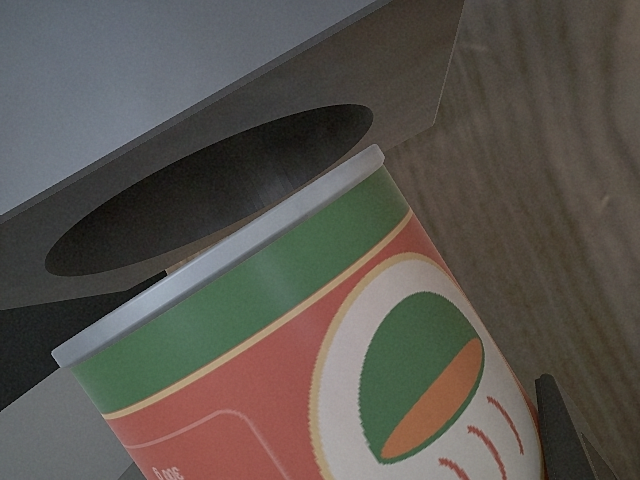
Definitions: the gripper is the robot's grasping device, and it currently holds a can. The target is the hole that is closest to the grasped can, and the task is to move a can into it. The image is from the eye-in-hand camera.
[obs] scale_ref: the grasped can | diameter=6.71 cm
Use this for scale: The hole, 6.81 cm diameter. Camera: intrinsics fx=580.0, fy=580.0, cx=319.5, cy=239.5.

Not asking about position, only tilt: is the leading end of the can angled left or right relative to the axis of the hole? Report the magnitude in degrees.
7° left
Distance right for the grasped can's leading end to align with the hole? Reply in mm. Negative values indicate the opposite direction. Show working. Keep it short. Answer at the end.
Leading end at [220, 242], hole at [220, 198]
Gap along the axis ≈ 9.1 mm
Pushed straight in, it lands at [199, 199]
Its miss has a component of 19.6 px left
Scale that way ≈ 5.26 px/mm
Offset = 19.6 / 5.26 = 3.7 mm
=> 3.7
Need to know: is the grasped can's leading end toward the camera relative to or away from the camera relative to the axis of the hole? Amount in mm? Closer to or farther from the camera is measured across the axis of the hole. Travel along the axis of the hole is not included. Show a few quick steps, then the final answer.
Leading end at [220, 242], hole at [220, 198]
Gap along the axis ≈ 9.1 mm
Pushed straight in, it lands at [199, 199]
Its miss has a component of 8.0 px toward the camera
Scale that way ≈ 1.16 px/mm
Offset = 8.0 / 1.16 = 6.9 mm
=> 6.9 mm toward
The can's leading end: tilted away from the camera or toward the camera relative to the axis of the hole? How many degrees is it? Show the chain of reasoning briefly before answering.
If it were straight, the can would be seen about 82° from end-on
It's seen about 90° from end-on
Its tail end leans 90 - 82 = 8° away from the camera, so its leading end points toward the camera
=> 8° toward
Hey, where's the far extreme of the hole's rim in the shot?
[231, 224]
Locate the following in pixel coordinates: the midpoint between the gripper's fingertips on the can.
[409, 441]
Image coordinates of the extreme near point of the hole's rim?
[200, 149]
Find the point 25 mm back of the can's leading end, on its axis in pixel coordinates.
[294, 353]
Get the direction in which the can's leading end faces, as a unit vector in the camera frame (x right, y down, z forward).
[-0.54, -0.84, -0.08]
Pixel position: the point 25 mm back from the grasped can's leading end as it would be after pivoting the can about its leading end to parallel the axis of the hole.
[281, 365]
